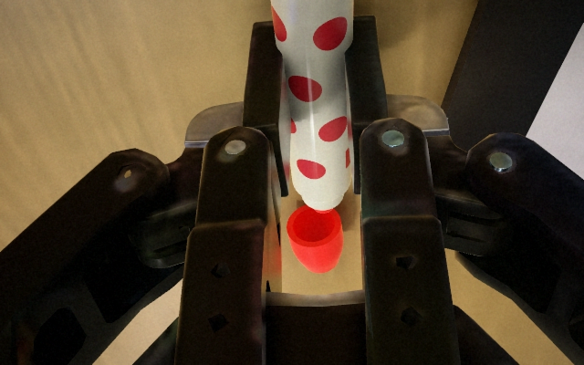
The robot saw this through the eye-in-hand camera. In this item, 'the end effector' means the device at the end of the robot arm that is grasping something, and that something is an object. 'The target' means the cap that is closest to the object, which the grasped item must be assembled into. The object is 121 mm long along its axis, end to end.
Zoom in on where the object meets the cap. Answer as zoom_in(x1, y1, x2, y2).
zoom_in(250, 90, 440, 280)
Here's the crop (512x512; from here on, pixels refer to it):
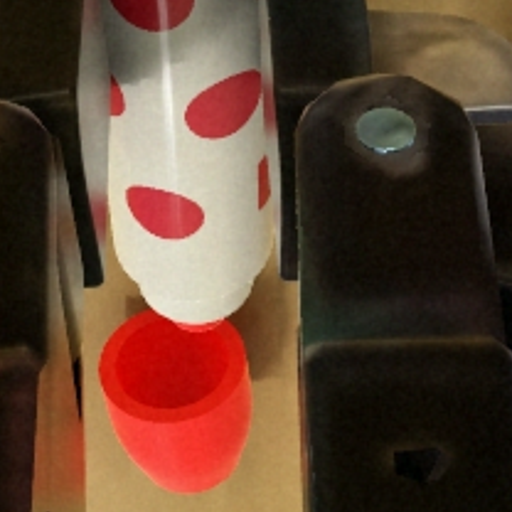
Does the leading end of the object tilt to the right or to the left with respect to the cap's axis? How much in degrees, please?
Left, 4.0°
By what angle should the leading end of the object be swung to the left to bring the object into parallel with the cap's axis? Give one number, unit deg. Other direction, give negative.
-4.0
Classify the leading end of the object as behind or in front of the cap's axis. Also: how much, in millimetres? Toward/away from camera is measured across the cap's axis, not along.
In front, 2.0 mm
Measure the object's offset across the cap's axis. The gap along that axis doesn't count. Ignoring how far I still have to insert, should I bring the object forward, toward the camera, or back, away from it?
I should bring it back.
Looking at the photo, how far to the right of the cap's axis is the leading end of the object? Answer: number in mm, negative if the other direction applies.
4.1
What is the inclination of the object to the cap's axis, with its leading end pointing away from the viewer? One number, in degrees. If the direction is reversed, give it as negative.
7.3
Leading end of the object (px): (198, 312)
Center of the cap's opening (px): (171, 362)
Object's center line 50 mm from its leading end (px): (181, 13)
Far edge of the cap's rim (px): (163, 318)
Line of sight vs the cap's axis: 38.0°
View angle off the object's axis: 32.3°
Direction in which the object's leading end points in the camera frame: [0.07, 0.56, 0.82]
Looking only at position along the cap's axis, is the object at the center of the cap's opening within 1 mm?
No
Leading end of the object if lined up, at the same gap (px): (159, 306)
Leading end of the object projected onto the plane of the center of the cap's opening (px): (208, 368)
